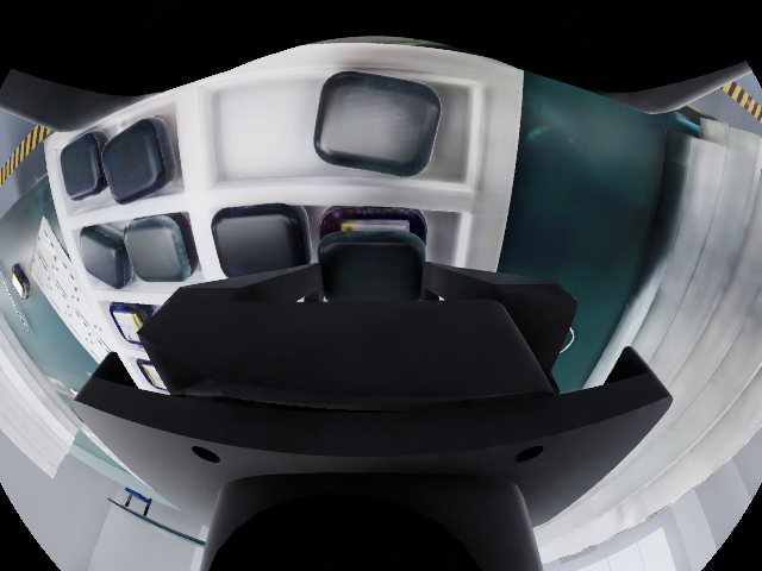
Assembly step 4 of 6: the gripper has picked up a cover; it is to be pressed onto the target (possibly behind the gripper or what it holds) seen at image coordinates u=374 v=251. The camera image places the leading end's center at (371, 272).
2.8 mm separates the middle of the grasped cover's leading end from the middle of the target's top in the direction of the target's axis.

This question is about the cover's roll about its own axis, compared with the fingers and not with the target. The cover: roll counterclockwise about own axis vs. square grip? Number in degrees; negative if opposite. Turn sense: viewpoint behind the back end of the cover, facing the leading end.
+1
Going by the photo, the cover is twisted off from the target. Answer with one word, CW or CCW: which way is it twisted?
CCW
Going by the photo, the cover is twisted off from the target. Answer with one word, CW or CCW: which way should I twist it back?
CW
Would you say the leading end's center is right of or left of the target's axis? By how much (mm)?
Left, 0.4 mm
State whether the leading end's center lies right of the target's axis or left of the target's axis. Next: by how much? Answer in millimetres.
Left, 0.4 mm
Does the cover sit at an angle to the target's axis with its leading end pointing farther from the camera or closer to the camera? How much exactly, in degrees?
Closer, 1°
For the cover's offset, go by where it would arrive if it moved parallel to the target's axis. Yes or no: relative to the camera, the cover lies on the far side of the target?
Yes
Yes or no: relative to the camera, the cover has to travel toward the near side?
Yes
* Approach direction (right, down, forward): [0.02, -0.51, 0.86]
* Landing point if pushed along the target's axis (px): (372, 269)
